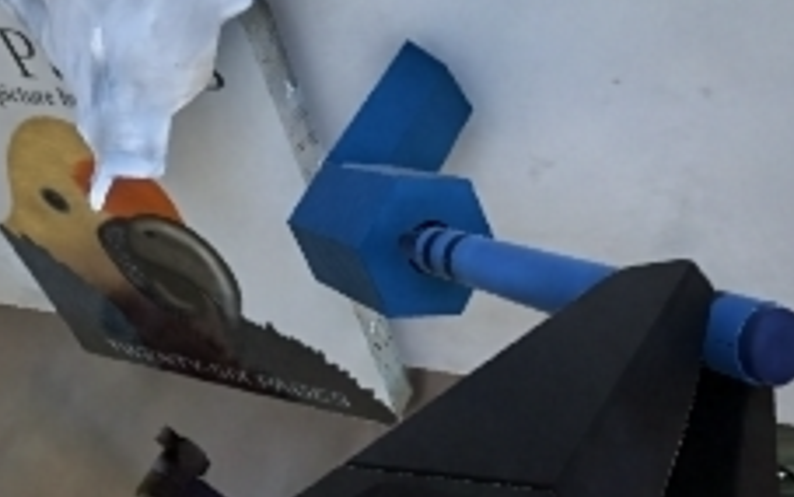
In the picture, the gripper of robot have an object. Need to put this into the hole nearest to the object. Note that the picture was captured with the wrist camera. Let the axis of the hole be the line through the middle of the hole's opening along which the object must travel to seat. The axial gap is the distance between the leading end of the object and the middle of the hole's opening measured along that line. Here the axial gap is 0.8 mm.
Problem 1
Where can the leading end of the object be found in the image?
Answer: (405, 241)
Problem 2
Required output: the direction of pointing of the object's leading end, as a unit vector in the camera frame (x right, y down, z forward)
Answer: [-0.39, -0.04, 0.92]
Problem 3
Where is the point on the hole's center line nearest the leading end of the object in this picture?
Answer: (433, 248)
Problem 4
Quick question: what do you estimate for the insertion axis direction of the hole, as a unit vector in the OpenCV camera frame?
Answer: [-0.44, -0.07, 0.89]
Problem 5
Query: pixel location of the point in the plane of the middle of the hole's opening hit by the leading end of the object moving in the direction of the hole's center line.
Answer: (404, 241)
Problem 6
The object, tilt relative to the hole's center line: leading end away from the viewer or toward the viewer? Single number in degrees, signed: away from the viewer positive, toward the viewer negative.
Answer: +3
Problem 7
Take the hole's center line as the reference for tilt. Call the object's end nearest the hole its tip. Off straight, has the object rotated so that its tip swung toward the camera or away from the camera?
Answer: Away from the camera
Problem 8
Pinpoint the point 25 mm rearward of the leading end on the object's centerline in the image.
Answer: (471, 260)
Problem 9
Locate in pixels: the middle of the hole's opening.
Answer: (431, 247)
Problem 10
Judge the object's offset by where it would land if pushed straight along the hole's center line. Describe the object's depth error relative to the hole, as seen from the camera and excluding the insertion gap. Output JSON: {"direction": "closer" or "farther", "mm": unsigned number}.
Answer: {"direction": "closer", "mm": 5.8}
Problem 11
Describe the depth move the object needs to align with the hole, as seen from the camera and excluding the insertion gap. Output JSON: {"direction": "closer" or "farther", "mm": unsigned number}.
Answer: {"direction": "farther", "mm": 5.8}
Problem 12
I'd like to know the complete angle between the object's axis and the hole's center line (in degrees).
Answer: 4°
